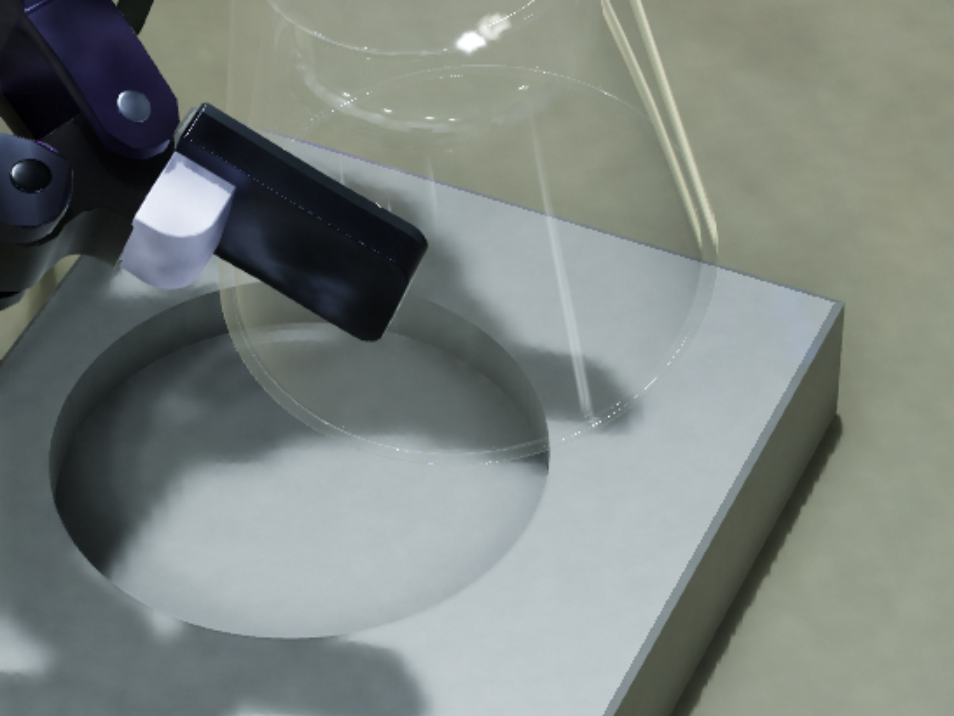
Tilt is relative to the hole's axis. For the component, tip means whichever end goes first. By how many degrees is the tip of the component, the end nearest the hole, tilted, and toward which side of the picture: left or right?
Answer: 5° to the right

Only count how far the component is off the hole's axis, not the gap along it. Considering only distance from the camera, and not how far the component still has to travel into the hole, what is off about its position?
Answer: It is too far from the camera

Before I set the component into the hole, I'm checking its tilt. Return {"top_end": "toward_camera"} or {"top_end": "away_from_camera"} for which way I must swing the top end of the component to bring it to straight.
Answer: {"top_end": "away_from_camera"}

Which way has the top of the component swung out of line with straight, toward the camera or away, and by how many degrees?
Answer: Toward the camera, 10°

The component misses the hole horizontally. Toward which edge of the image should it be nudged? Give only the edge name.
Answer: left
